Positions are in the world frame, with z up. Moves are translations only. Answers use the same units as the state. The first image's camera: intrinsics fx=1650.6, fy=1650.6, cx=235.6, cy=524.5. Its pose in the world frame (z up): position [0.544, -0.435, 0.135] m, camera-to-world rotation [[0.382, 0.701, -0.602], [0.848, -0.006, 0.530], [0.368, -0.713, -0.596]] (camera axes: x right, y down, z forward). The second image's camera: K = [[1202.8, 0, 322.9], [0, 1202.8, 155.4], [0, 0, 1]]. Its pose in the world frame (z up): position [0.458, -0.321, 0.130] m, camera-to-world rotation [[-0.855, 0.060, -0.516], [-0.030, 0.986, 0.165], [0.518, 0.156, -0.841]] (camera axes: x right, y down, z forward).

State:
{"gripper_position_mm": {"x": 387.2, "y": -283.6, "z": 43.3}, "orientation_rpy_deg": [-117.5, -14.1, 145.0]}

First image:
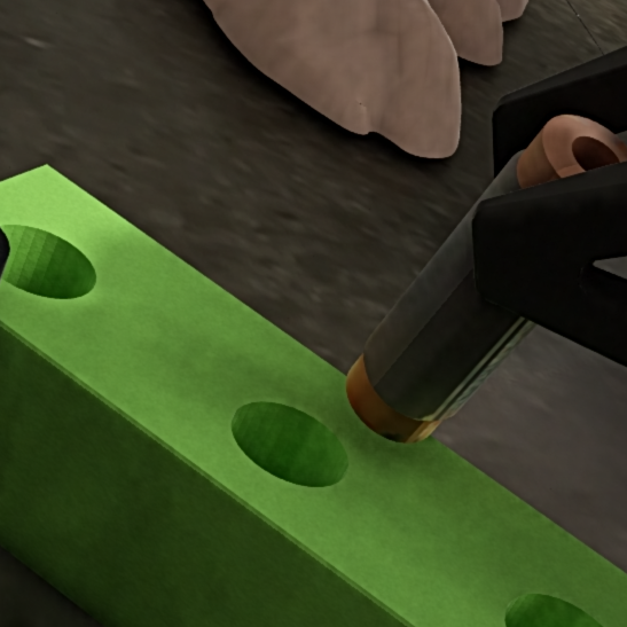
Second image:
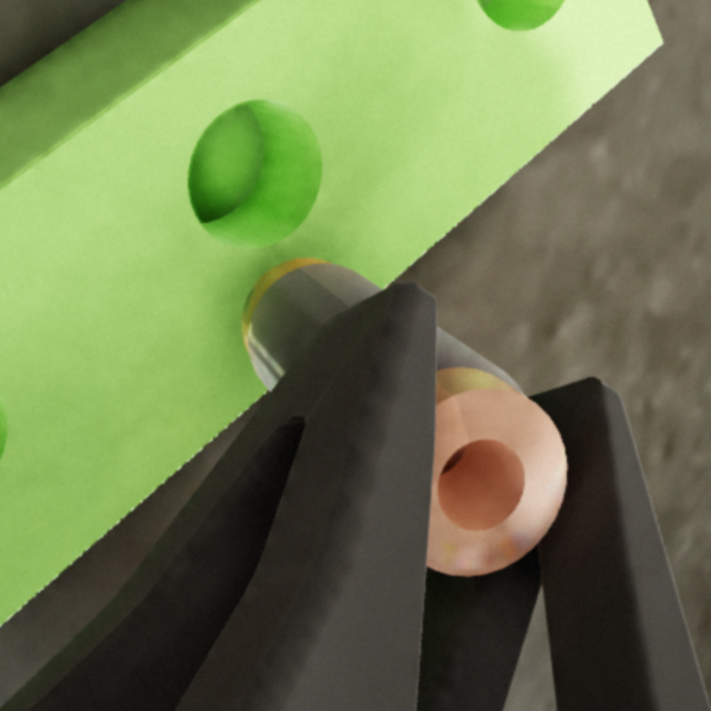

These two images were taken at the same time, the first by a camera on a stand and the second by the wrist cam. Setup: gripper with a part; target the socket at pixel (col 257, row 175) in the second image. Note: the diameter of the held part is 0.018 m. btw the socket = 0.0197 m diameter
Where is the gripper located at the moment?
{"x": 387.2, "y": -283.6, "z": 43.3}
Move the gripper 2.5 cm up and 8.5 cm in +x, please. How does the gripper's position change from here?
{"x": 85.0, "y": 0.0, "z": 25.0}
